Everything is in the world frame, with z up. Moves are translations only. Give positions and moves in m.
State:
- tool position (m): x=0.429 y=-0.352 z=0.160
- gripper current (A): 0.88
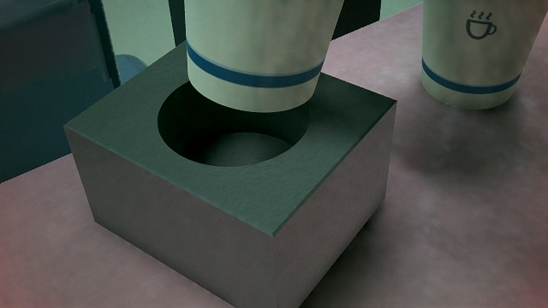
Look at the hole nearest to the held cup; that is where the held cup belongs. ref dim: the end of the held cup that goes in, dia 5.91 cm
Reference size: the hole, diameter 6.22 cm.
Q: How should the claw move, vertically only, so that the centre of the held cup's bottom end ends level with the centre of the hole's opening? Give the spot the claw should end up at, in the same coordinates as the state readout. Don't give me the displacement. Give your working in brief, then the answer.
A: Now at x=0.429 y=-0.352 z=0.160
Move by x=0.000 y=0.000 z=-0.010
x: 0.429 + 0.000 = 0.429
y: -0.352 + 0.000 = -0.352
z: 0.160 - 0.010 = 0.150
Final answer: x=0.429 y=-0.352 z=0.150
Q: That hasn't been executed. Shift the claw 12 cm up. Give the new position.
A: x=0.429 y=-0.352 z=0.280
